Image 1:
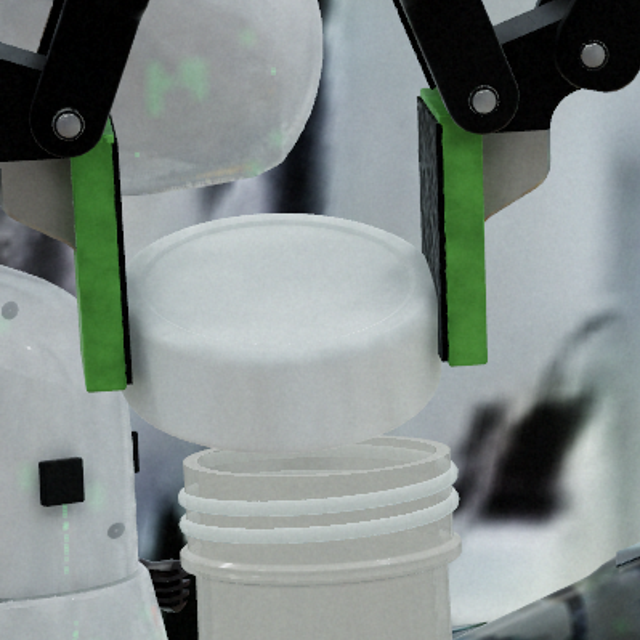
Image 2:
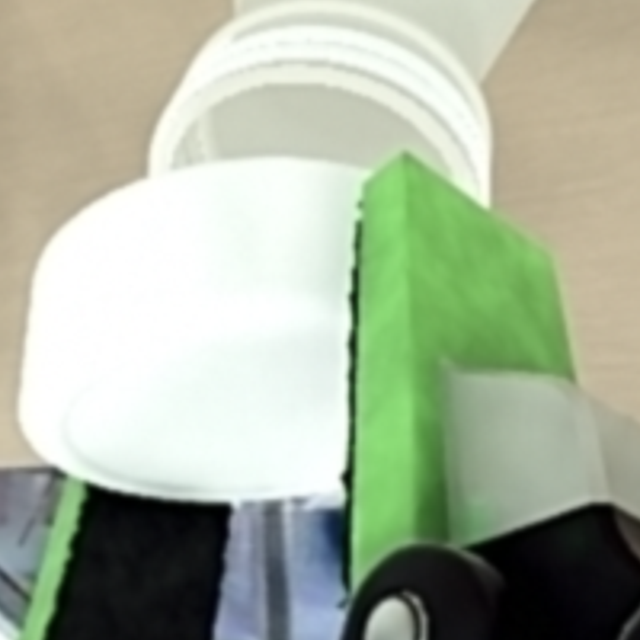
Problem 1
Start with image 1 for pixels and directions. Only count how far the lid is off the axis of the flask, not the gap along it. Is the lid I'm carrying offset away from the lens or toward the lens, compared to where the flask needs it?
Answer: It's offset away from the lens.
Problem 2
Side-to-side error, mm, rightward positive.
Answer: -5.2 mm
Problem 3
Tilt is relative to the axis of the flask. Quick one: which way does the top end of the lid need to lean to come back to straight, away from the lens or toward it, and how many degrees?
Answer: Away from the lens, 21.1°
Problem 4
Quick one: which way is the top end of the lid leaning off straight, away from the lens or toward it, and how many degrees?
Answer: Toward the lens, 21.1°
